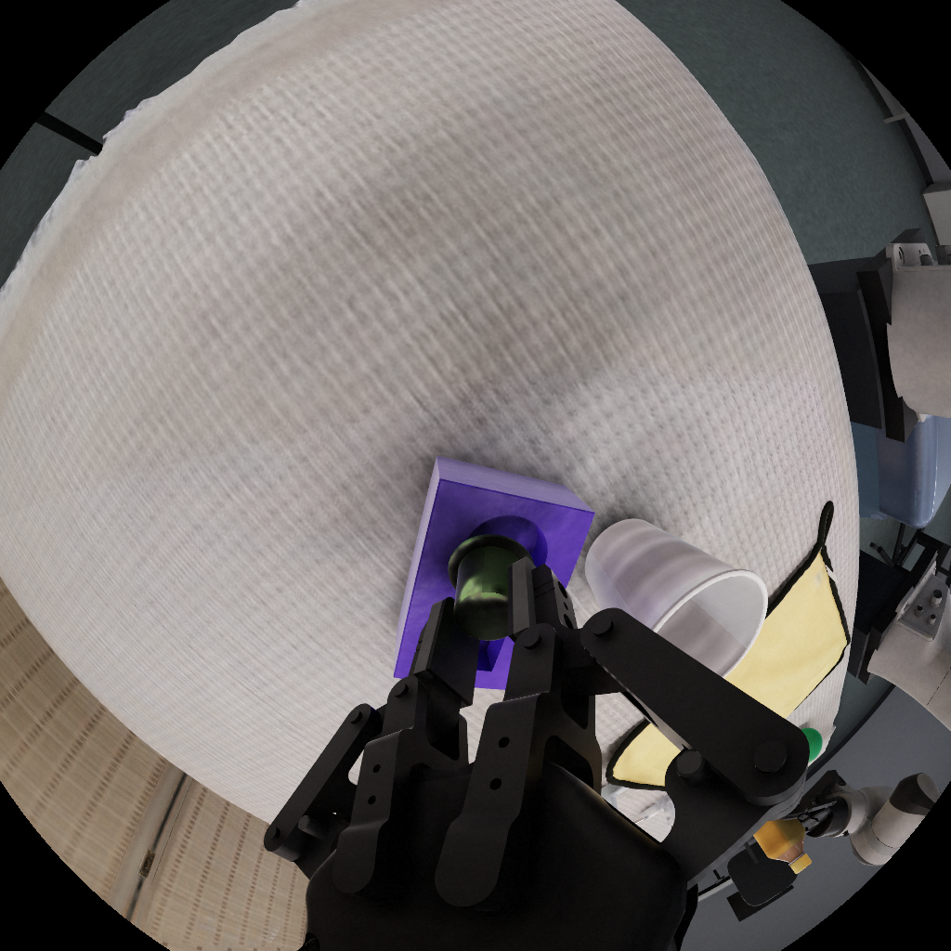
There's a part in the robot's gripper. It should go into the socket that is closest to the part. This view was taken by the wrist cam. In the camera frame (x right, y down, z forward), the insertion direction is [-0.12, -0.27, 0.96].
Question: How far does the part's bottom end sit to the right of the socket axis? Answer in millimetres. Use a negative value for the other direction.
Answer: -7

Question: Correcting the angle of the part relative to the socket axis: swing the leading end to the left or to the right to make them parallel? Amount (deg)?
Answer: left, 13°

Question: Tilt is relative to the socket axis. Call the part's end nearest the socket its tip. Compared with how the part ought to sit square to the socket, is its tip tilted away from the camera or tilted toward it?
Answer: Toward it

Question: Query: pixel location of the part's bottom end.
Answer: (491, 570)

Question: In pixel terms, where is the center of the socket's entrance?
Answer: (505, 556)

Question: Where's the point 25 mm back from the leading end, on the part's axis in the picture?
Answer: (488, 611)

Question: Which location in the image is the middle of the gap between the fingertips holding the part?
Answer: (493, 609)

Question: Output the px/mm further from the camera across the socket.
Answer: 2.1

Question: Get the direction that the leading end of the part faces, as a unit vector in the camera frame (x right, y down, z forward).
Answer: [0.07, -0.36, 0.93]

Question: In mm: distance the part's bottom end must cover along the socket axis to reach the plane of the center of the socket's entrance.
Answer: 8 mm

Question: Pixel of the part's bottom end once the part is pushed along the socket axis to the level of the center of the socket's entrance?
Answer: (488, 561)
